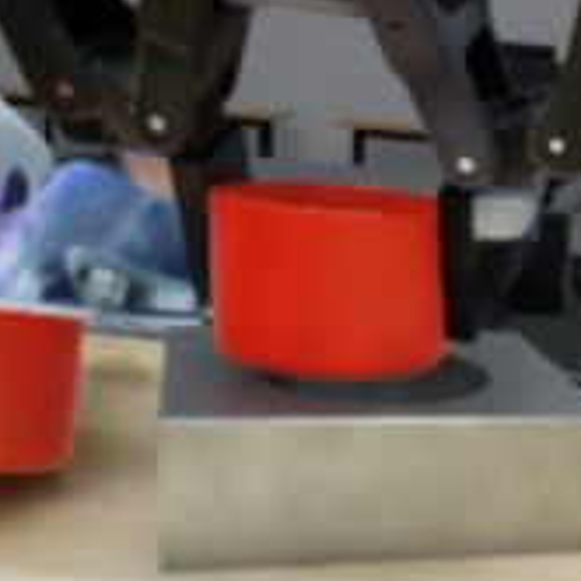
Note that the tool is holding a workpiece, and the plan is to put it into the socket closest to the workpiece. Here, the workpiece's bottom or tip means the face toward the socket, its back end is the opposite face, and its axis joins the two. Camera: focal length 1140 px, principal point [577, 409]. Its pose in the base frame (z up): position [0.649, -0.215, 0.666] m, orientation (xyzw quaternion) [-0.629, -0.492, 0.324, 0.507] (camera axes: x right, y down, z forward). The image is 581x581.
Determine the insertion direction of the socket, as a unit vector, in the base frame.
[0.00, 0.00, -1.00]
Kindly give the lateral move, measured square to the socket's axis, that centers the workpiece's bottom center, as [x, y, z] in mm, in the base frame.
[2.0, 9.6, 0.0]
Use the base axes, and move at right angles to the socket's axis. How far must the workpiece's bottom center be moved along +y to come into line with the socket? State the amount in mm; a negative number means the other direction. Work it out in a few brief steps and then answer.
Move right ≈ 9.8 mm, along [0.14, 0.99, 0.00]
Move to the far side ≈ -0.6 mm, along [-0.99, 0.14, 0.00]
y: 9.8 × 0.99 + -0.6 × 0.14 = 9.6 mm
=> +9.6
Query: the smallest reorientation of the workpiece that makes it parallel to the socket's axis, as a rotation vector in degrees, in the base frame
[0, 0, 0]
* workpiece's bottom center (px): [331, 353]
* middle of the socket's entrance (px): [374, 371]
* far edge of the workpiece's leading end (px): [334, 329]
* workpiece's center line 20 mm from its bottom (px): [335, 265]
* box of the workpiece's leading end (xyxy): [216, 329, 441, 382]
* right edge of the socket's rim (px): [490, 376]
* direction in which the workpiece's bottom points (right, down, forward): [-0.10, 0.96, 0.27]
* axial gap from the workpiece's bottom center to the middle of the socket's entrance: 3.5 mm
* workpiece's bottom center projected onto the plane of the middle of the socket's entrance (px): [331, 368]
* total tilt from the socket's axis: 1°
